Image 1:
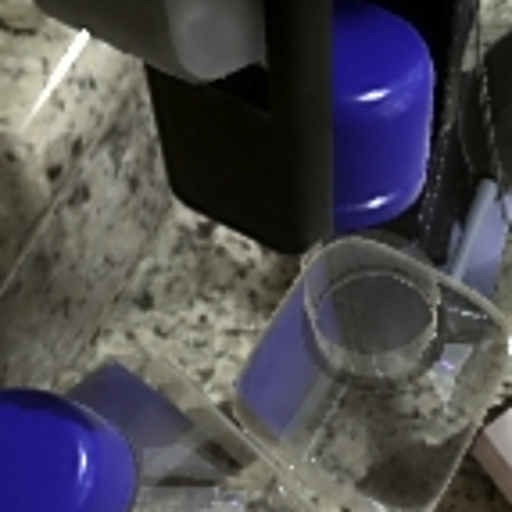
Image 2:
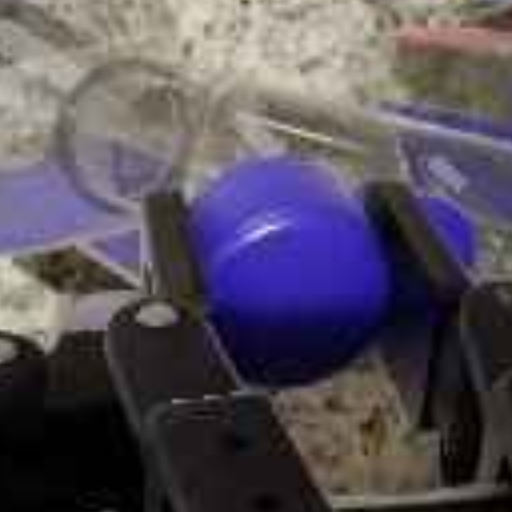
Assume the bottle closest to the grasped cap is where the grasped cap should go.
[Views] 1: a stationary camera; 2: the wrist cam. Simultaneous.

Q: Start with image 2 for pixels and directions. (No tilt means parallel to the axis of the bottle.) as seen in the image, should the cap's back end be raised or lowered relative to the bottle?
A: it should be raised.
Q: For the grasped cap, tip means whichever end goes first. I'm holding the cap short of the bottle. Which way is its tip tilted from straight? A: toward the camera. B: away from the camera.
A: B
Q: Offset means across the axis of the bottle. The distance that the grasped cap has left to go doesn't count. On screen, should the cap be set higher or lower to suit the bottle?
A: higher
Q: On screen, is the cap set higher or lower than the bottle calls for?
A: lower
